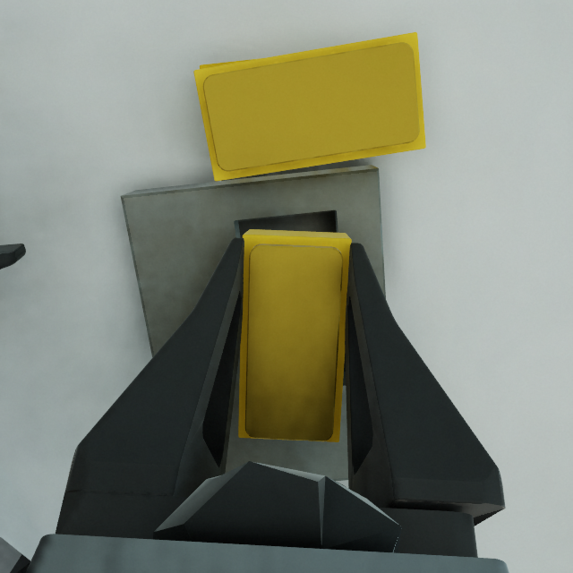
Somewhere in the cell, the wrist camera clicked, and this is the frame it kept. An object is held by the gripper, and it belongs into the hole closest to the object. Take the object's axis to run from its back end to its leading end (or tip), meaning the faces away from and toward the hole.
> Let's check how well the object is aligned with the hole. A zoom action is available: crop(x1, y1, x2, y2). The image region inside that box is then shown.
crop(100, 120, 420, 440)
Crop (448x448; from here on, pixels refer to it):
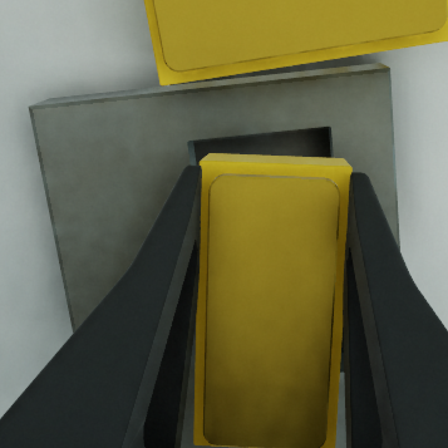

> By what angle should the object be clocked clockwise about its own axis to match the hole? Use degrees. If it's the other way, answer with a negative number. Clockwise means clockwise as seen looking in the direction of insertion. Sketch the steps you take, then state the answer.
Across its leading end, its midline runs from (205, 285) to (336, 291)
Matched to the hole, that would run from (205, 294) to (336, 282)
So it's rolled about 8° clockwise
So: -8

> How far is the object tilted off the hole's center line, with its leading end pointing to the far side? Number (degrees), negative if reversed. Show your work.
Leading end at (270, 288)
20 mm back along its center line: (269, 313)
If it were straight, that would be at (270, 322)
The difference has a component of 9.0 px to the near side
At about 4.33 px/mm, that's 9.0 / 4.33 = 2.1 mm
Its back end leans asin(2.1 / 20) = 6° that way, so its leading end points to the far side
So: 6
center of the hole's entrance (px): (272, 261)
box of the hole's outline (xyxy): [187, 126, 350, 382]
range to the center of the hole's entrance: 19.3 cm
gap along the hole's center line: 19.5 mm
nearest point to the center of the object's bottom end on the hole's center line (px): (271, 288)
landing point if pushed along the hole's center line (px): (271, 261)
